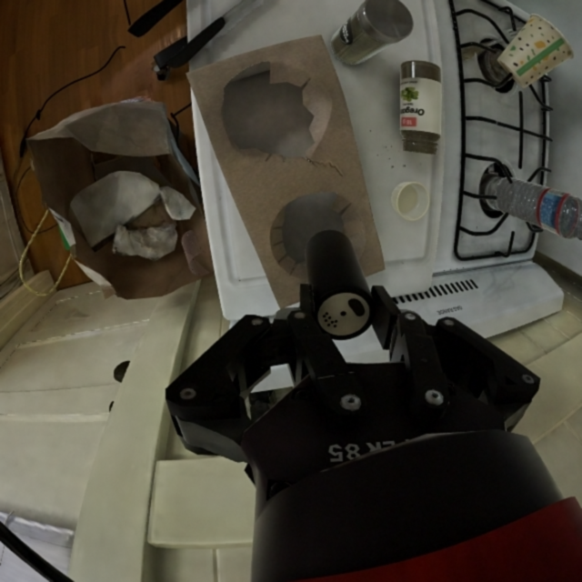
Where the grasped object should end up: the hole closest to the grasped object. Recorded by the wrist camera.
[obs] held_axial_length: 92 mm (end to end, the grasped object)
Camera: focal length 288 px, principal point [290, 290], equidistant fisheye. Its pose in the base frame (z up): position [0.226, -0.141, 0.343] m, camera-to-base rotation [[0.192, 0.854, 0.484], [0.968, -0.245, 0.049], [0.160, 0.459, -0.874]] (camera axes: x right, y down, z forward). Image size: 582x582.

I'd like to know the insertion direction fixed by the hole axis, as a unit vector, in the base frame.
[0.00, 0.00, -1.00]

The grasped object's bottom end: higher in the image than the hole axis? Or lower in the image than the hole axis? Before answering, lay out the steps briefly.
Leading end at [328, 252], hole at [319, 238]
Gap along the axis ≈ 5.9 mm
Pushed straight in, it lands at [327, 249]
Its miss has a component of 11.9 px toward the bottom of the picture
Scale that way ≈ 1.12 px/mm
Offset = 11.9 / 1.12 = 10.6 mm
So: Lower

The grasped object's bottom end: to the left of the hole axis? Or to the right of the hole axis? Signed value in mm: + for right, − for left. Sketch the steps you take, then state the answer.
Leading end at [328, 252], hole at [319, 238]
Gap along the axis ≈ 5.9 mm
Pushed straight in, it lands at [327, 249]
Its miss has a component of 7.9 px right
Scale that way ≈ 1.14 px/mm
Offset = 7.9 / 1.14 = 6.9 mm
So: 6.9

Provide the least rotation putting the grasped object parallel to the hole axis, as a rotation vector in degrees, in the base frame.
[-11, -1, 0]

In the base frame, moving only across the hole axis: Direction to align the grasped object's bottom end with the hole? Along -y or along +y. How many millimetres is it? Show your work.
Move right ≈ -6.9 mm, along [0.19, 0.98, 0.00]
Move toward the bottom of the picture ≈ -10.7 mm, along [0.98, -0.19, 0.00]
y: -6.9 × 0.98 + -10.7 × -0.19 = -4.7 mm
So: 4.7 mm -y

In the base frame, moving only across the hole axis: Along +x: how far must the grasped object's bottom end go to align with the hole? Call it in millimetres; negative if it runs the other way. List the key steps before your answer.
Move right ≈ -6.9 mm, along [0.19, 0.98, 0.00]
Move toward the bottom of the picture ≈ -10.7 mm, along [0.98, -0.19, 0.00]
x: -6.9 × 0.19 + -10.7 × 0.98 = -11.8 mm
So: -11.8

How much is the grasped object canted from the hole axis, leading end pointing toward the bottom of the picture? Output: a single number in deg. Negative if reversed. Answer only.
-3

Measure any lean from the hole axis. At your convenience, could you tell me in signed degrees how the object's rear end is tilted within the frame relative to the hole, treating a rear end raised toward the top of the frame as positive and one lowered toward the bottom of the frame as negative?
-3°

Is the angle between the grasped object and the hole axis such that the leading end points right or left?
Right

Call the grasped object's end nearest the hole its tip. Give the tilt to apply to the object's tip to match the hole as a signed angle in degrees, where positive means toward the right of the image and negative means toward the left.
-10°

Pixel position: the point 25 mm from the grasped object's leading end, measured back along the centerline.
[332, 264]

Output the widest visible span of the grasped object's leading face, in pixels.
48

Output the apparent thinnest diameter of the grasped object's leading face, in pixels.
44

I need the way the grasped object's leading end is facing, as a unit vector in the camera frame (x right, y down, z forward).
[0.02, -0.51, 0.86]

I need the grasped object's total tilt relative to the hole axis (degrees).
11

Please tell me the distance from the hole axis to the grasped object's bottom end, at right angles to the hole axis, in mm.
12.7
